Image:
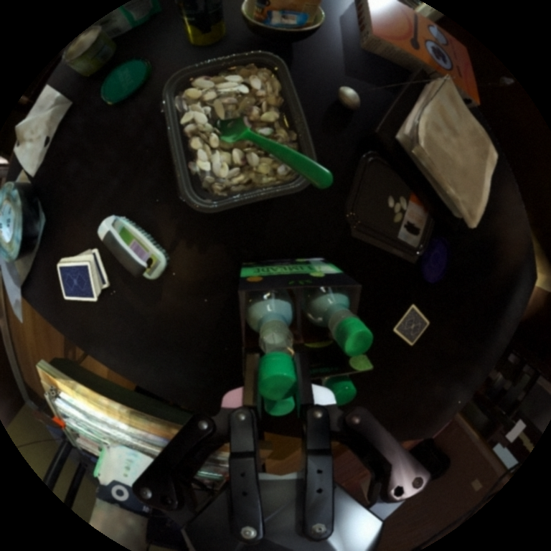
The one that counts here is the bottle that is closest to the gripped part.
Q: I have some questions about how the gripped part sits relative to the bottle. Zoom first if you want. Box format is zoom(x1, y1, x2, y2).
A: zoom(210, 320, 310, 420)
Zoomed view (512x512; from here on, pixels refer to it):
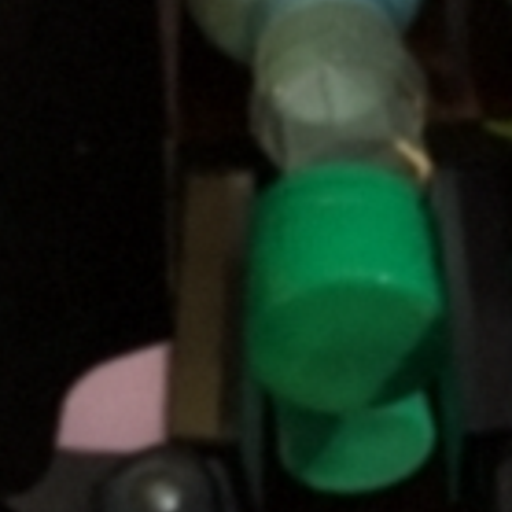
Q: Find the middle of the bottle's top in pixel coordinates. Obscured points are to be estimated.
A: (357, 187)
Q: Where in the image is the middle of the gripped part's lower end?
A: (339, 238)
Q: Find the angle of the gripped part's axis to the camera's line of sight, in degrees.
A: 42°
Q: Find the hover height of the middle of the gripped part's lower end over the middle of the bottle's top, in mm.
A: 10.4 mm
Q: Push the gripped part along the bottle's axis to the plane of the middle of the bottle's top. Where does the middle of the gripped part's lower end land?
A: (329, 188)
